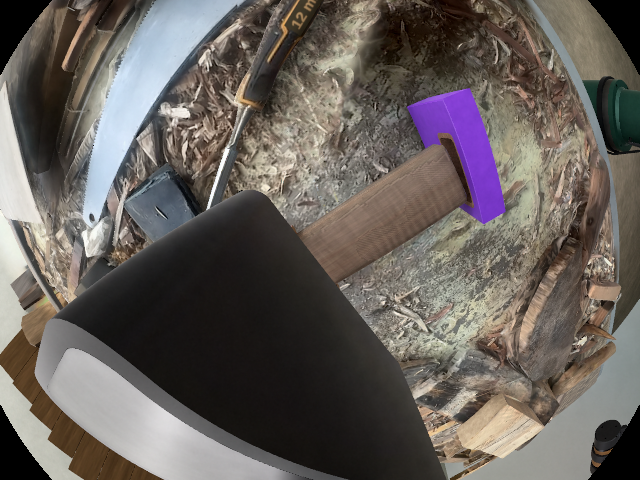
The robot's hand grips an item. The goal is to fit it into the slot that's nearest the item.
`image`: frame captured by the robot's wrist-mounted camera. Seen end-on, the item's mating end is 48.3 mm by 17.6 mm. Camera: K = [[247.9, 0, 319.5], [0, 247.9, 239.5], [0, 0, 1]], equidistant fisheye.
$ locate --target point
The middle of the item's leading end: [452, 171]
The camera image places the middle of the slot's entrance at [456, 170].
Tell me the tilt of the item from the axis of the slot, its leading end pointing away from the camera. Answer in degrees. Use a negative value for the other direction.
0
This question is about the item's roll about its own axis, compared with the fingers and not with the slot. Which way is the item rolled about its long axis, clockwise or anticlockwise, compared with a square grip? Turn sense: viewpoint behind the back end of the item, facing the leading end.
clockwise
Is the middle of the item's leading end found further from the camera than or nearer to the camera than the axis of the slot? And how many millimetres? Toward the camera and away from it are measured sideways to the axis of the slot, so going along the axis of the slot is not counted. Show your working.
Leading end at [452, 171], slot at [456, 170]
Gap along the axis ≈ 4.4 mm
Pushed straight in, it lands at [457, 169]
Its miss has a component of 1.1 px nearer to the camera
Scale that way ≈ 0.5 px/mm
Offset = 1.1 / 0.5 = 2.2 mm
=> 2.2 mm nearer
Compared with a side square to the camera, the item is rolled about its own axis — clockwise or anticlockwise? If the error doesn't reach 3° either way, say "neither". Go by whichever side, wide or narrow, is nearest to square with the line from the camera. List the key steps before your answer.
Across its leading end, its midline runs from [439, 143] to [463, 197]
Square to the camera, that would run from [434, 145] to [469, 199]
So it's rolled about 25° clockwise
=> clockwise
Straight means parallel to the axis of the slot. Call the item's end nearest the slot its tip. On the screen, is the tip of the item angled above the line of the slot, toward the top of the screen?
Yes
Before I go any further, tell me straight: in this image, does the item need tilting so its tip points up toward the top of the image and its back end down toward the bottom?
No
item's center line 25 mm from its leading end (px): [426, 189]
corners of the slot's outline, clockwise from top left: [438, 137], [452, 138], [472, 204], [459, 196]
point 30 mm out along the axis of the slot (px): [423, 187]
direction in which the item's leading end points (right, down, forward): [0.82, -0.53, -0.22]
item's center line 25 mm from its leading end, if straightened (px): [424, 185]
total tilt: 6°
